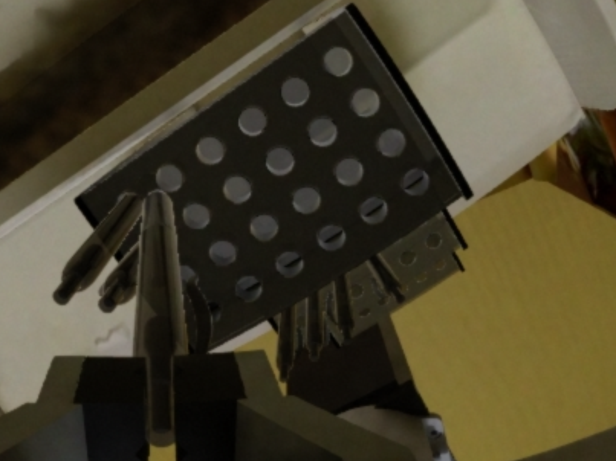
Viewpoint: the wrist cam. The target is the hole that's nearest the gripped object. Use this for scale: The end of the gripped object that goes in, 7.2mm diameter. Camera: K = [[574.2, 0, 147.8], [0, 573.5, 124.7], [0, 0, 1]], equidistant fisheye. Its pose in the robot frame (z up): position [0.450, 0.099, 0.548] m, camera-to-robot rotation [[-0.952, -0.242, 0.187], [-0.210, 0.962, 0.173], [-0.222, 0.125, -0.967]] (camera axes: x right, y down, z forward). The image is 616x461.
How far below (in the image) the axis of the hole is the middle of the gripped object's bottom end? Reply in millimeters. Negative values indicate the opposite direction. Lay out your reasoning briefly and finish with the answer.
Leading end at (157, 193), hole at (169, 178)
Gap along the axis ≈ 15.7 mm
Pushed straight in, it lands at (165, 184)
Its miss has a component of 6.0 px down in the image
Scale that way ≈ 2.4 px/mm
Offset = 6.0 / 2.4 = 2.5 mm
=> 2.5

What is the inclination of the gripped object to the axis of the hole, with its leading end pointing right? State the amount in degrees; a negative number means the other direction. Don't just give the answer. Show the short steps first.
Leading end at (157, 193)
50 mm back along its center line: (158, 236)
If it were straight, that would be at (122, 233)
The difference has a component of 34.8 px right
At about 3.28 px/mm, that's 34.8 / 3.28 = 10.6 mm
Its back end leans asin(10.6 / 50) = 12° that way, so its leading end points left
=> -12

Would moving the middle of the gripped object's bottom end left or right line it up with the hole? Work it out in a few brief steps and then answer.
Leading end at (157, 193), hole at (169, 178)
Gap along the axis ≈ 15.7 mm
Pushed straight in, it lands at (165, 184)
Its miss has a component of 3.7 px left
Scale that way ≈ 2.42 px/mm
Offset = 3.7 / 2.42 = 1.5 mm
=> right

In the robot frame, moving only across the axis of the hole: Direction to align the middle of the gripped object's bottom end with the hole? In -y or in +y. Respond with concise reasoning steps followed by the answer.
Move right ≈ 1.5 mm, along [-0.98, -0.22, 0.00]
Move down in the image ≈ -2.5 mm, along [-0.22, 0.98, 0.00]
y: 1.5 × -0.22 + -2.5 × 0.98 = -2.8 mm
=> -y

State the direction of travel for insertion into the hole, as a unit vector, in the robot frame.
[0.00, 0.00, -1.00]

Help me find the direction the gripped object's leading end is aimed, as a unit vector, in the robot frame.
[0.21, 0.04, -0.98]

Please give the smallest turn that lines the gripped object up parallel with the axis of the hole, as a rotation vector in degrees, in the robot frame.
[-2, 12, 0]

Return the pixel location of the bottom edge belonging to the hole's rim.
(168, 191)

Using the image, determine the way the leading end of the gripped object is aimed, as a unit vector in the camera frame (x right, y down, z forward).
[0.01, -0.14, 0.99]
